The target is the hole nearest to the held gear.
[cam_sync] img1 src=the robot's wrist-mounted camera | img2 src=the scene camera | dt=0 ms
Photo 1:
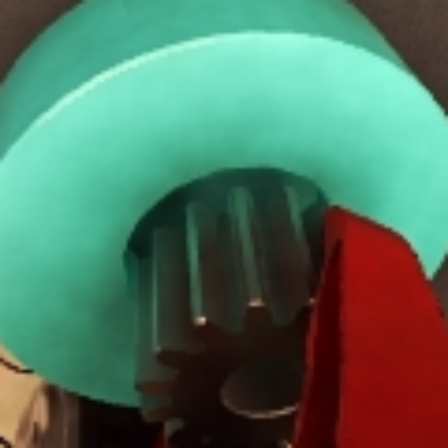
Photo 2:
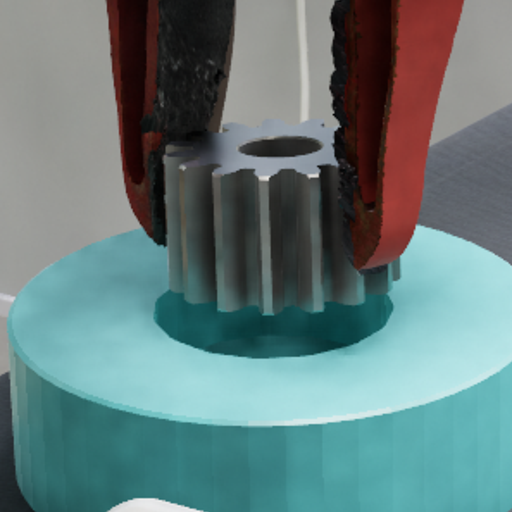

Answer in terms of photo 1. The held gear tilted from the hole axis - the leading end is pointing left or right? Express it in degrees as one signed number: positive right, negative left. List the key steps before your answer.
Leading end at (251, 268)
20 mm back along its center line: (265, 359)
If it were straight, that would be at (279, 355)
The difference has a component of 14.0 px left
At about 6.06 px/mm, that's 14.0 / 6.06 = 2.3 mm
Its rear end leans asin(2.3 / 20) = 7° that way, so its leading end points right
Answer: 7

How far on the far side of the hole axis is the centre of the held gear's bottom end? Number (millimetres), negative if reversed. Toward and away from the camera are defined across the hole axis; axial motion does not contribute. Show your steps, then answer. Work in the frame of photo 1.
Photo 1: leading end at (251, 268), hole at (235, 255)
Photo 2: leading end at (284, 281), hole at (273, 308)
Let g be the gap along the axis, d the offset away from photo 1's camera, and s the offset to the right in photo 1
s ≈ 2.3 mm
In photo 1 it looks 3.2 mm out along the axis: 0.73 g + 0.69 d - 0.01 s = 3.2
In photo 2 it looks 2.2 mm across the axis (right is positive): -1.0 d + 0.04 s = 2.2
Solving: g = 6.4 mm, d = -2.1 mm
Answer: -2.1
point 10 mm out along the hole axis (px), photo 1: (246, 293)
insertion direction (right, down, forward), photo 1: [-0.24, -0.55, 0.80]
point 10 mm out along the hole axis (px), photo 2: (271, 258)
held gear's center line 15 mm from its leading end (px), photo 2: (281, 201)
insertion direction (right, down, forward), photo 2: [0.02, 0.91, 0.42]
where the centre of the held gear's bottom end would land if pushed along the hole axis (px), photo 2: (285, 313)
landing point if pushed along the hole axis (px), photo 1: (244, 244)
